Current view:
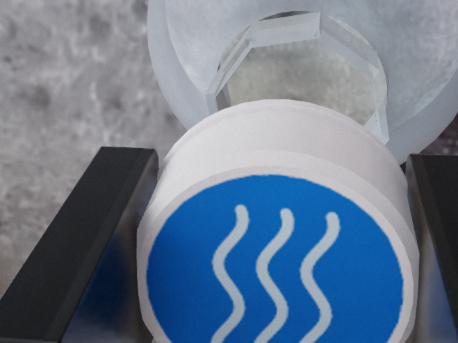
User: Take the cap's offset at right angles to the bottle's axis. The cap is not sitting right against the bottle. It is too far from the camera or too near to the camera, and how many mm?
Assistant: Too far from the camera, by 6.8 mm.

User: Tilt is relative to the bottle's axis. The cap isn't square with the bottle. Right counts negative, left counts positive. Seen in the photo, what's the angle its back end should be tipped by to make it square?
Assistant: 2°

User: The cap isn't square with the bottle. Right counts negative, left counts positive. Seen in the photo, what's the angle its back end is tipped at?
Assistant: -2°

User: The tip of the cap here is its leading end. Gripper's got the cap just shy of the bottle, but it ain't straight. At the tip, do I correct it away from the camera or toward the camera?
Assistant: Away

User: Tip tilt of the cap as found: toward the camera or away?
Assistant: As found, the tip is tilted 2° toward the camera.

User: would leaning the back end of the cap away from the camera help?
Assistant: no
